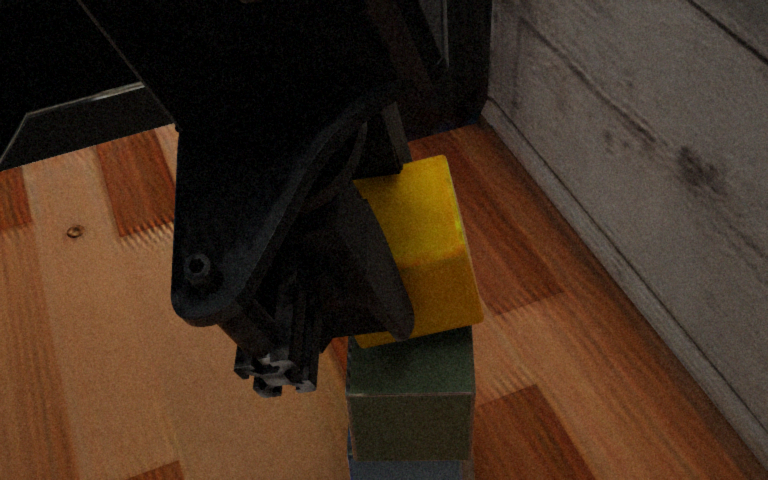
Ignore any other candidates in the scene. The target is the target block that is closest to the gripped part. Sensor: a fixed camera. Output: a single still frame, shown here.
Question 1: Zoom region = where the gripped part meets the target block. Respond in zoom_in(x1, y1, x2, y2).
zoom_in(220, 80, 580, 440)
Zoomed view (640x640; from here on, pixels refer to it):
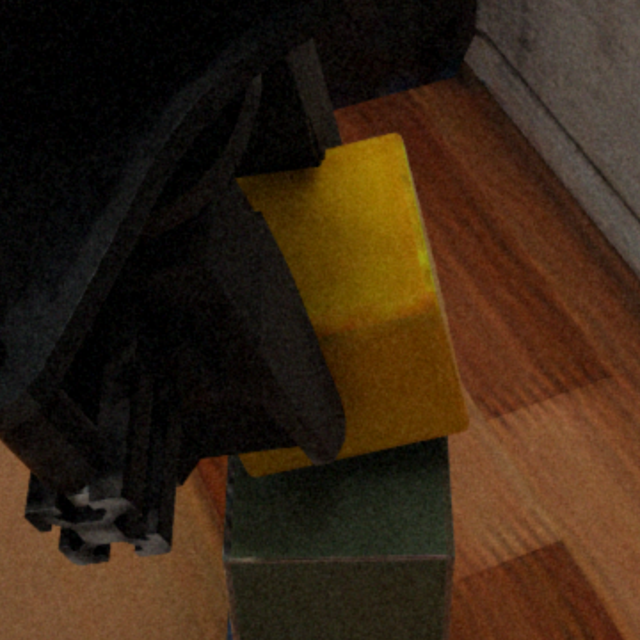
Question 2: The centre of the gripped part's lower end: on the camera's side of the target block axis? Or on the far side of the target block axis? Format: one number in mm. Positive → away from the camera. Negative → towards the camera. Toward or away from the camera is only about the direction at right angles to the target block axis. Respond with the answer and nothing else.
11.1
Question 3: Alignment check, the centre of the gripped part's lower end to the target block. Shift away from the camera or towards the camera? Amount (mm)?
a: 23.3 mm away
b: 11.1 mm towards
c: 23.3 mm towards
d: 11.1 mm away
b
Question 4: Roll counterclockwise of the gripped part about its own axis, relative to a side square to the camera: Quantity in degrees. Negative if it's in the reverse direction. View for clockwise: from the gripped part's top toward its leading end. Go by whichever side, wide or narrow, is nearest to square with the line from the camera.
-9
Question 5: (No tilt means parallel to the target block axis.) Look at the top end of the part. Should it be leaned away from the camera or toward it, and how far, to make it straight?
Away from the camera, 7 degrees
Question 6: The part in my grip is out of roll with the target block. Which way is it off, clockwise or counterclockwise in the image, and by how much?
Counterclockwise, by 7°.
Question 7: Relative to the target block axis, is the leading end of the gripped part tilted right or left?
Right
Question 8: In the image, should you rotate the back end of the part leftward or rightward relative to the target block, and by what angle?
Rightward, 11°
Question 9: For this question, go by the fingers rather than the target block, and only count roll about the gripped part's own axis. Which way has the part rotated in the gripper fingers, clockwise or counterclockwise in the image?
Counterclockwise
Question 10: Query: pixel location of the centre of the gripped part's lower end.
(346, 370)
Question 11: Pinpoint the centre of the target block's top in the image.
(337, 464)
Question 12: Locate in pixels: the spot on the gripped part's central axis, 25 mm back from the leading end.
(305, 260)
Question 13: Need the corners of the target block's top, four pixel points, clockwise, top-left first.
(230, 377), (445, 374), (457, 560), (219, 562)
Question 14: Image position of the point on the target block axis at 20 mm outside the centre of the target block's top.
(334, 365)
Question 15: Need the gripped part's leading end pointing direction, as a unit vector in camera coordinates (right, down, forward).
[0.22, 0.57, 0.79]
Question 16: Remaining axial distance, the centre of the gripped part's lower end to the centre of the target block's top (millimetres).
5.9 mm
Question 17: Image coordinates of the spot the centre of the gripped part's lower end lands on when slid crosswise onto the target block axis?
(336, 436)
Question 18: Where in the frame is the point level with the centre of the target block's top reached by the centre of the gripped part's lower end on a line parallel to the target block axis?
(347, 398)
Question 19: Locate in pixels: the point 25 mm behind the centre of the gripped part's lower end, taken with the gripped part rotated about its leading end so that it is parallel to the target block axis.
(342, 237)
